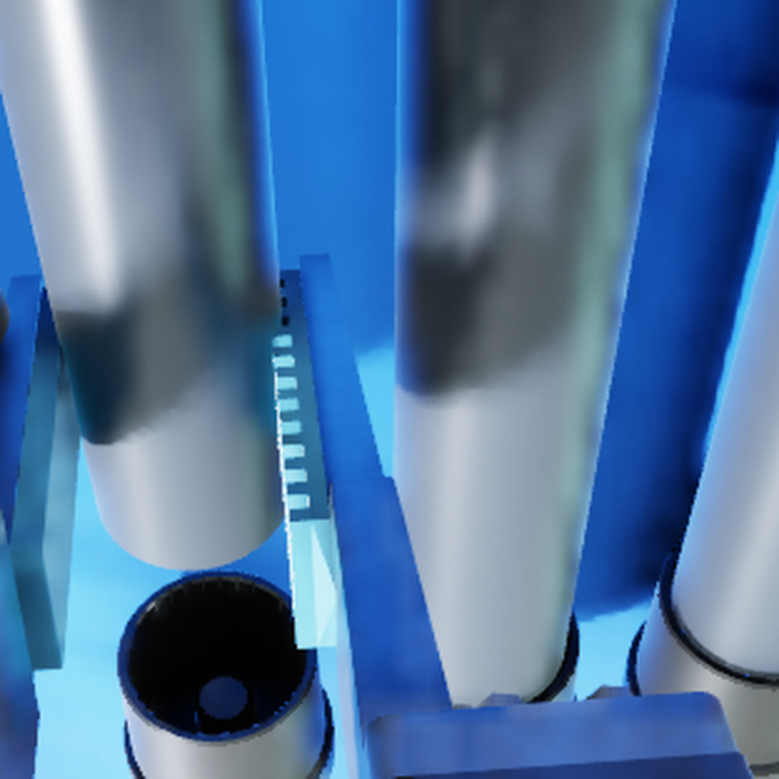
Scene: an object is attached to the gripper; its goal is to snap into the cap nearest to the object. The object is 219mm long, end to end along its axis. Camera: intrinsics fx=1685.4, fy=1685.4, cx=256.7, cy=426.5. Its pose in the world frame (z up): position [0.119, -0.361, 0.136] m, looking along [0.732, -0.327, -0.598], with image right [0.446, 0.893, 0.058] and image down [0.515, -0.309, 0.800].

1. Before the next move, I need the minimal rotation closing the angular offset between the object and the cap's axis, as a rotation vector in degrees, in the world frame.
[0, 0, 0]
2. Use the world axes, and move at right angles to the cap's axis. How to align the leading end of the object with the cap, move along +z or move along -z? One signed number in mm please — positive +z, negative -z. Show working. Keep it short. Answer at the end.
Move right ≈ -0.5 mm, along [0.39, 0.91, -0.09]
Move to the far side ≈ -1.7 mm, along [-0.02, -0.09, -1.00]
z: -0.5 × -0.09 + -1.7 × -1.0 = 1.7 mm
Answer: 1.7
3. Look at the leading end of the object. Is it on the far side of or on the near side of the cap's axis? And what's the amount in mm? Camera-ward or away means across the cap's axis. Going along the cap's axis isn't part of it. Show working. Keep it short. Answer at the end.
Leading end at (194, 489), cap at (216, 653)
Gap along the axis ≈ 38.4 mm
Pushed straight in, it lands at (218, 642)
Its miss has a component of 10.3 px to the far side
Scale that way ≈ 6.02 px/mm
Offset = 10.3 / 6.02 = 1.7 mm
Answer: Far side, 1.7 mm
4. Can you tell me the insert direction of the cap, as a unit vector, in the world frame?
[0.92, -0.39, 0.02]
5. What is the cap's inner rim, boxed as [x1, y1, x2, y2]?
[130, 579, 303, 732]
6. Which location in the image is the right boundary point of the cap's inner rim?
(304, 639)
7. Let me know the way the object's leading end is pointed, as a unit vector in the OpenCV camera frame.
[0.06, 0.61, 0.79]
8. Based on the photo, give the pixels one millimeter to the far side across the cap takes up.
6.0
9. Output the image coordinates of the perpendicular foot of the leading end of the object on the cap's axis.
(192, 501)
